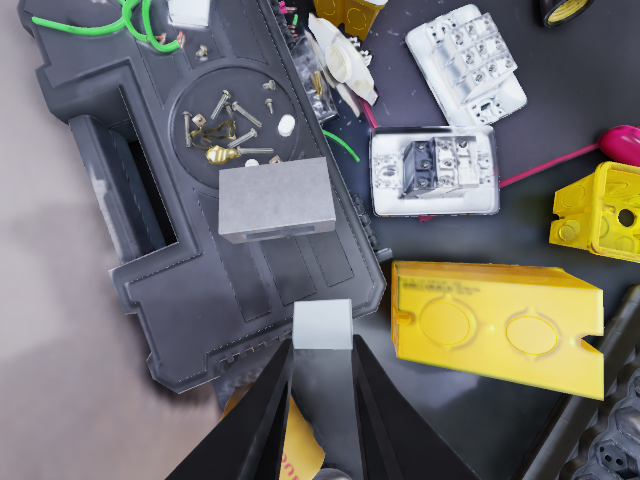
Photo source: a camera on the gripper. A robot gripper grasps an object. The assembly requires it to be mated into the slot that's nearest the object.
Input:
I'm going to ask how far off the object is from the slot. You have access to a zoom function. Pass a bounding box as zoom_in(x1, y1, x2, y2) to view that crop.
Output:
zoom_in(190, 190, 400, 400)
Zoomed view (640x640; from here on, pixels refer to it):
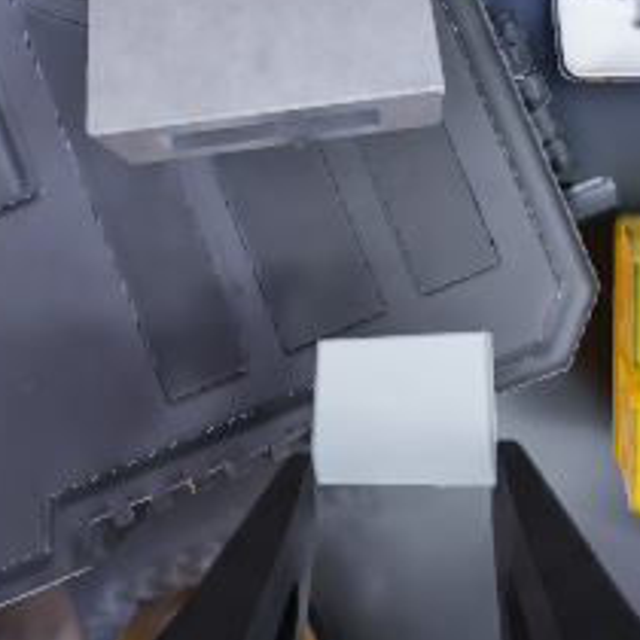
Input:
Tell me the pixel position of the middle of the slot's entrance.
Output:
(272,130)
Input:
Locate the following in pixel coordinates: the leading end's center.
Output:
(402,337)
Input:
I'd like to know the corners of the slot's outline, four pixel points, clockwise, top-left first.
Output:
(155,137), (378,107), (380,123), (171,151)
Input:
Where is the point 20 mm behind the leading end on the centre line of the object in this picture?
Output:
(401,481)
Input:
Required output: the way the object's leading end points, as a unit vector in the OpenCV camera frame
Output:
[0.01, -0.90, 0.44]
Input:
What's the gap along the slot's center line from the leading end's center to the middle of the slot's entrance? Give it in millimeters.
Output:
30.7 mm
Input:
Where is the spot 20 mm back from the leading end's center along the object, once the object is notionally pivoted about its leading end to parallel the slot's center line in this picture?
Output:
(420,478)
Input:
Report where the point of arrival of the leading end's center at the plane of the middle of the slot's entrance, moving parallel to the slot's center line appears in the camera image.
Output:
(378,151)
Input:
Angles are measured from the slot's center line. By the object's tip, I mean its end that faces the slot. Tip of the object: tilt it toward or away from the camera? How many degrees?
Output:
Toward, 8°
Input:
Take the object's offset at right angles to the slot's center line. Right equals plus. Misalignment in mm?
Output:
16.1 mm
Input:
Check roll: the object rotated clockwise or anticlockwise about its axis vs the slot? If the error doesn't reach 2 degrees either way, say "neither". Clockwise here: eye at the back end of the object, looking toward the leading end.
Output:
anticlockwise
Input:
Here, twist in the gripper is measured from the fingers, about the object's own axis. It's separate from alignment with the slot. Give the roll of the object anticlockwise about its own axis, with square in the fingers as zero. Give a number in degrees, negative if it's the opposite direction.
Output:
17
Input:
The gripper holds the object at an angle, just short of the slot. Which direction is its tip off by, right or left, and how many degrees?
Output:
Right, 8 degrees
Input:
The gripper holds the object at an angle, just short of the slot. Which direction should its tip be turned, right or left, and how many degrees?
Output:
Left, 8 degrees
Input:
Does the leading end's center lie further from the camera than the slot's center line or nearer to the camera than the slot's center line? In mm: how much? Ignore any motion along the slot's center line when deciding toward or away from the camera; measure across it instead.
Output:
further, 15.2 mm
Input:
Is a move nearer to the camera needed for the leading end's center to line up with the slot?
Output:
yes
